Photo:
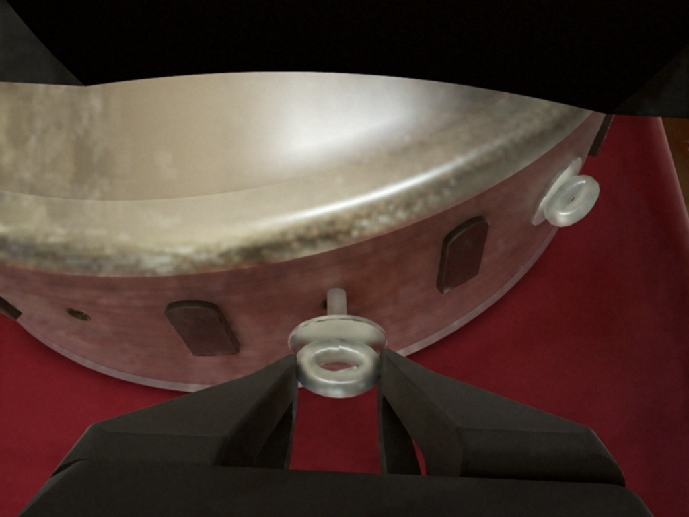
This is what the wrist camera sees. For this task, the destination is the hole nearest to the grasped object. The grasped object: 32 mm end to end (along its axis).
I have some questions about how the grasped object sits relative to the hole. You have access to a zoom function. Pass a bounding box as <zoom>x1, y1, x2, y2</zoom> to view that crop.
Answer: <zoom>260, 260, 410, 410</zoom>
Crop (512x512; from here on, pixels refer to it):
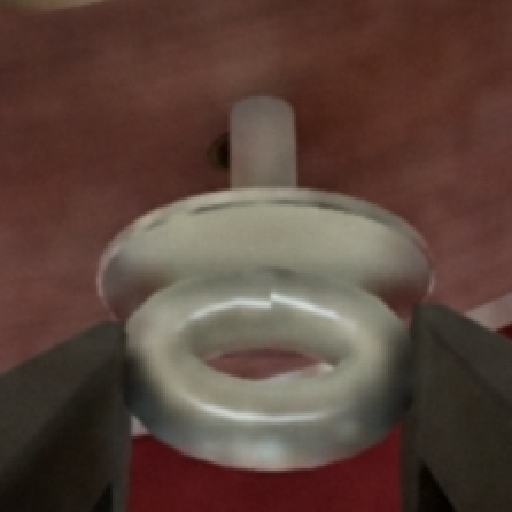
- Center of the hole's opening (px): (249, 150)
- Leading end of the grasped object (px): (262, 114)
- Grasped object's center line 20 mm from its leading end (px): (267, 325)
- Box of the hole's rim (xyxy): [216, 131, 282, 169]
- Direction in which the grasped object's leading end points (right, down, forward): [-0.03, -0.80, 0.60]
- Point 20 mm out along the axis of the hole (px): (306, 349)
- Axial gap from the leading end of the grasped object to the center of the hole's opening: 1.3 mm
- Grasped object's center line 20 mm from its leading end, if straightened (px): (322, 320)
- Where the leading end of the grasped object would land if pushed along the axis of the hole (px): (258, 101)

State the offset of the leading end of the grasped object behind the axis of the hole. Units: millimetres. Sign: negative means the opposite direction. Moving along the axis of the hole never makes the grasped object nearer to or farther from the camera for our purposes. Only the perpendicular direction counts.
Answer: -7.8

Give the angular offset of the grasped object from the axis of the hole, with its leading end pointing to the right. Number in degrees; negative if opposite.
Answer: 12.5

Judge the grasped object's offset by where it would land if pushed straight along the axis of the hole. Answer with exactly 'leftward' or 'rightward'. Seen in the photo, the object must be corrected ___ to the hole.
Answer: leftward

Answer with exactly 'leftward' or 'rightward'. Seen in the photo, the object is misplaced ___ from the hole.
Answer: rightward

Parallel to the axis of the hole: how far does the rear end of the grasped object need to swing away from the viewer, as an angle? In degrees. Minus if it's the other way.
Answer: 3.1

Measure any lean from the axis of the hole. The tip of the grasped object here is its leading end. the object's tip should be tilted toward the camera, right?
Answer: yes
